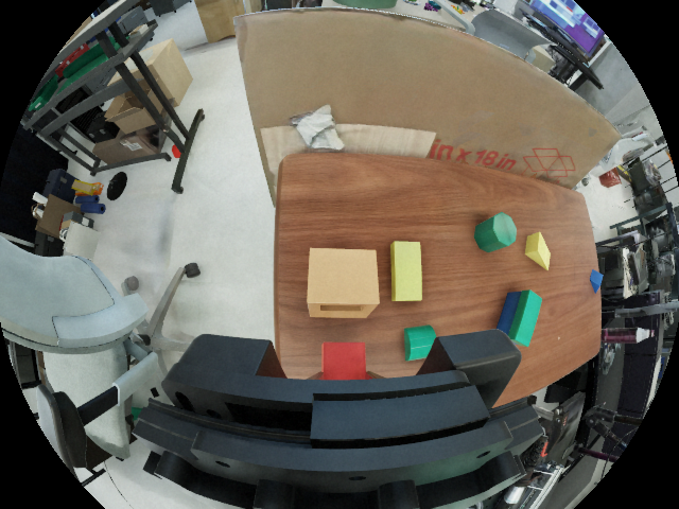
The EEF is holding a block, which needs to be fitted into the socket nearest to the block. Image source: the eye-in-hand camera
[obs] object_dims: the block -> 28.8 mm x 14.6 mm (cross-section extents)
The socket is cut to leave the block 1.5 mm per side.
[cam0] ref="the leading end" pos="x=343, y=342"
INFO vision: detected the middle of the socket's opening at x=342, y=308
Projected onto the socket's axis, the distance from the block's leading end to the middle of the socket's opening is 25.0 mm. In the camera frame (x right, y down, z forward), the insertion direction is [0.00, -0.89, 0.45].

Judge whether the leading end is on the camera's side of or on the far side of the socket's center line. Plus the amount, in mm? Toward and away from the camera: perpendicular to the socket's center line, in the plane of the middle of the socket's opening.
Hard to tell from this view: probably between 4.0 mm to the camera's side and 10.0 mm to the far side. A closer look or another angle would help.

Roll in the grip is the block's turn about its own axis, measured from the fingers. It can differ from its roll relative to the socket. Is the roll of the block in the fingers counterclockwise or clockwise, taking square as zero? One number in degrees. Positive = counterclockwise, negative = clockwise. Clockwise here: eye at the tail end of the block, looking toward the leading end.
-9

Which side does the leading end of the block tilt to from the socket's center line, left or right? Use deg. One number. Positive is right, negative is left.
0

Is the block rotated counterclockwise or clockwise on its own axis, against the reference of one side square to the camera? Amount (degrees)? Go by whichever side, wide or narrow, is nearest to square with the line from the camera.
clockwise, 10°

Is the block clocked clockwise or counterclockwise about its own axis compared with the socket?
clockwise

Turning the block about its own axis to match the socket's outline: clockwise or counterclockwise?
counterclockwise
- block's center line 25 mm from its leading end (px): x=343, y=377
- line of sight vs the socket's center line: 76°
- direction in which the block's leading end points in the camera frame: [-0.01, -0.91, 0.42]
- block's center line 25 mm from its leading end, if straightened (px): x=343, y=377
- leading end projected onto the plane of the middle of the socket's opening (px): x=342, y=308
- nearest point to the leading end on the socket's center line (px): x=342, y=342
